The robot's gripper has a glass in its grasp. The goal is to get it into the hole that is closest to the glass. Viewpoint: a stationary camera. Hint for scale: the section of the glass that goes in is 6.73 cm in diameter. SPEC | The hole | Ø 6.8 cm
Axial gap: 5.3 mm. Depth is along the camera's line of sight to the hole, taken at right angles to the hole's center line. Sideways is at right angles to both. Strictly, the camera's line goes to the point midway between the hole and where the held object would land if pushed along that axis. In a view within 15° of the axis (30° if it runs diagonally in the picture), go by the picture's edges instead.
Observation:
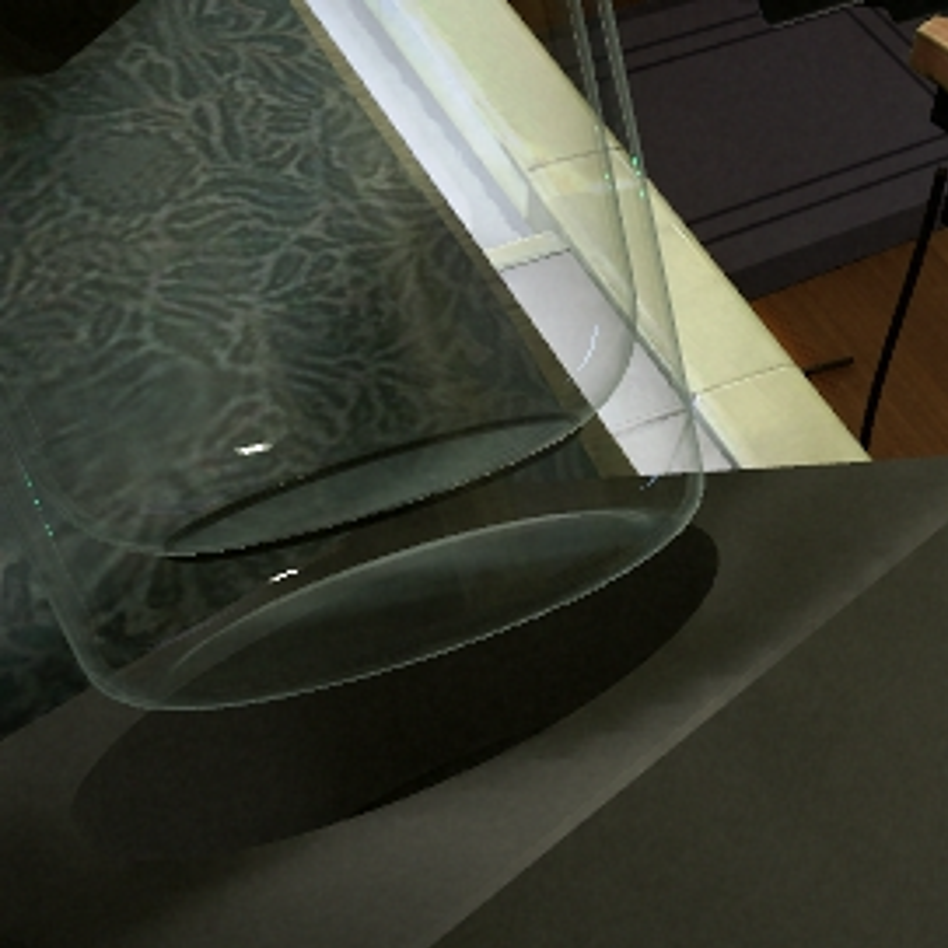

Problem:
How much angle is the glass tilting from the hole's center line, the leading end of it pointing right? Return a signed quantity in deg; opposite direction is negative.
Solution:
-5.1

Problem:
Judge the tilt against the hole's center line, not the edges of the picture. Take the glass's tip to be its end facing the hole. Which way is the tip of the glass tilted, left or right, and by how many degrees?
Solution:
Left, 5.1 degrees

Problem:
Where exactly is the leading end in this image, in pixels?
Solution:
(415,598)

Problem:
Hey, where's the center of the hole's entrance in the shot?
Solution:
(402,666)

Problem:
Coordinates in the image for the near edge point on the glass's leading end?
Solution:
(449,659)

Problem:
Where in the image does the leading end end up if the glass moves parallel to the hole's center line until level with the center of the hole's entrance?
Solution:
(435,642)

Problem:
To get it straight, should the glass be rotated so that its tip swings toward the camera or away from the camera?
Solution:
Away from the camera

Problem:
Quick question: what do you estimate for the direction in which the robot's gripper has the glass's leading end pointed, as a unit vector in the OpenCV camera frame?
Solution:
[0.25, 0.94, 0.22]

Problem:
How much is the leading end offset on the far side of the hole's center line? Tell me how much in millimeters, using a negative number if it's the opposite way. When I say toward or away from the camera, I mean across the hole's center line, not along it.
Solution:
+3.0

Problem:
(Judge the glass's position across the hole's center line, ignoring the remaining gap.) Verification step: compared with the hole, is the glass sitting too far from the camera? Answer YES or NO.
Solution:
YES

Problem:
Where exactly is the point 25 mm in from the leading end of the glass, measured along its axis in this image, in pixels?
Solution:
(337,365)

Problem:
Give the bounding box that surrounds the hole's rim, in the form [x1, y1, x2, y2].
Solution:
[70, 516, 719, 859]

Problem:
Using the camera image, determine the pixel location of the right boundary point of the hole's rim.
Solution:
(707,533)
